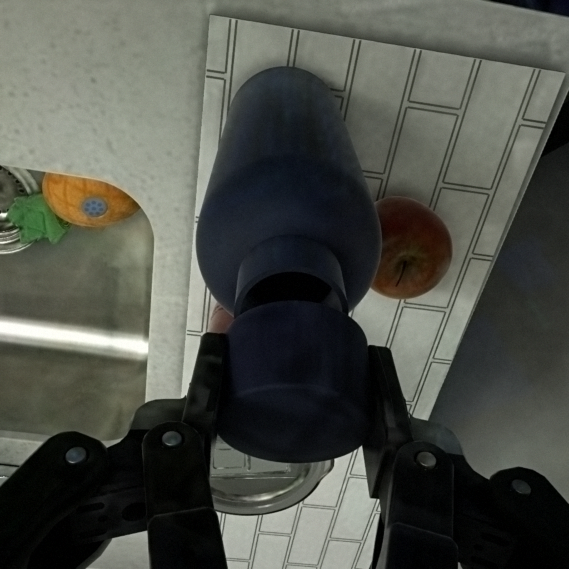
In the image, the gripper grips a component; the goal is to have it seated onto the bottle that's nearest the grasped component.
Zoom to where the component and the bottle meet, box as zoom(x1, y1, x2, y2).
zoom(200, 200, 460, 460)
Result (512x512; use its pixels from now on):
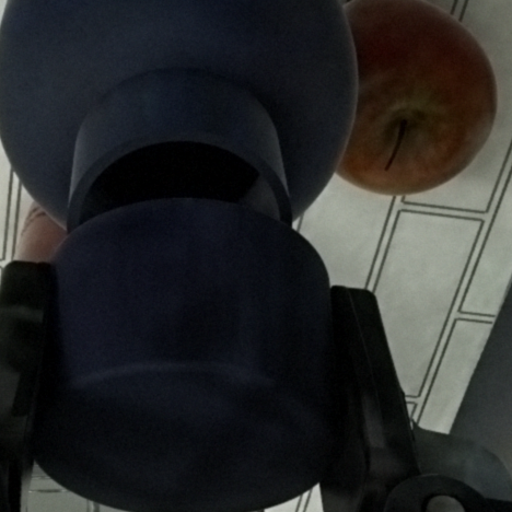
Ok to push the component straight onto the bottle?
No. Tilt the component's tail end 3° right and 16° towards the camera, pivoting on its leading end. Shift the component 0.8 mm left. Then guide it straight on.
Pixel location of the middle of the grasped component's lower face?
(187, 285)
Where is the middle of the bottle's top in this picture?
(179, 227)
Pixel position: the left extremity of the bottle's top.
(65, 232)
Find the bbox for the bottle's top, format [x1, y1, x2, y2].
[67, 130, 292, 315]
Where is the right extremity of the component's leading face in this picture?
(329, 286)
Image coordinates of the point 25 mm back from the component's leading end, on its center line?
(183, 436)
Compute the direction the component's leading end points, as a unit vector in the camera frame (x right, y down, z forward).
[0.04, -0.74, 0.67]
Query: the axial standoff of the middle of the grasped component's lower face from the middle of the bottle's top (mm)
14.6 mm
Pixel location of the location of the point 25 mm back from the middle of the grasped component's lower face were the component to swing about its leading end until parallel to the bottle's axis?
(192, 404)
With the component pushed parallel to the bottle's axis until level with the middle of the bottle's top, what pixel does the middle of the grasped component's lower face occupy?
(184, 229)
